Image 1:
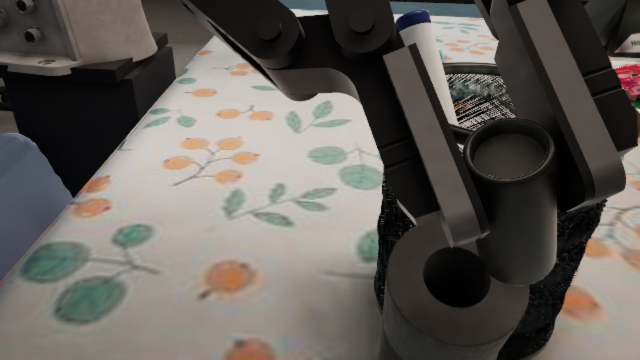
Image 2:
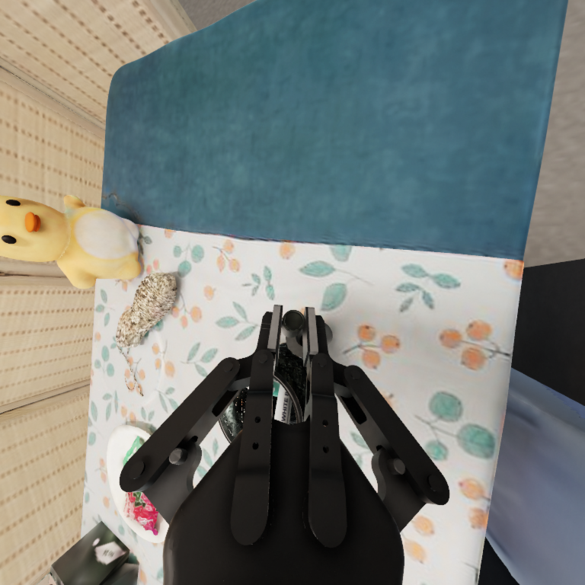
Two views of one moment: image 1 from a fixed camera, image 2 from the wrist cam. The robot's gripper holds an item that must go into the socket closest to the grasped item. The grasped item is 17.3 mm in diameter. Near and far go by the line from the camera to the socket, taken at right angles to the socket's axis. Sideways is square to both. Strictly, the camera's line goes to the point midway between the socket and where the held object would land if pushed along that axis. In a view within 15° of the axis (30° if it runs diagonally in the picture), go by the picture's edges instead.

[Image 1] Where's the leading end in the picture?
(516, 252)
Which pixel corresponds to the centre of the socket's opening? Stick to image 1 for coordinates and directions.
(456, 276)
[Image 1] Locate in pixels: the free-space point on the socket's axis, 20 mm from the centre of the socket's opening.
(469, 239)
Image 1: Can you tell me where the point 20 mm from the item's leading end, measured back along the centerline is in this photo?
(512, 207)
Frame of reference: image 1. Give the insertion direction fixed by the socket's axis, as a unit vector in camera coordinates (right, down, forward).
[0.07, 0.60, 0.80]
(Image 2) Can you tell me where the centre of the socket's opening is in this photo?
(304, 336)
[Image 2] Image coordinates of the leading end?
(290, 328)
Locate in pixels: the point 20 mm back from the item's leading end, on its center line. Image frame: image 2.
(292, 324)
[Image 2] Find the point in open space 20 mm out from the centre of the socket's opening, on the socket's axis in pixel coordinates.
(301, 332)
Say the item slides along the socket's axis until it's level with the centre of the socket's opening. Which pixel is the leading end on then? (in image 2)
(294, 332)
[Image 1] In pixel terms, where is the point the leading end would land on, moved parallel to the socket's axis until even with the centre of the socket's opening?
(499, 283)
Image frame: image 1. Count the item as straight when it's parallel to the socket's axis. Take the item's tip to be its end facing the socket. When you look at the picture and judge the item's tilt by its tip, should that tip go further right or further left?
The tip should go further left.
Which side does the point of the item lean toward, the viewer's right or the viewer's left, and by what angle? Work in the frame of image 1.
The viewer's right, 14°
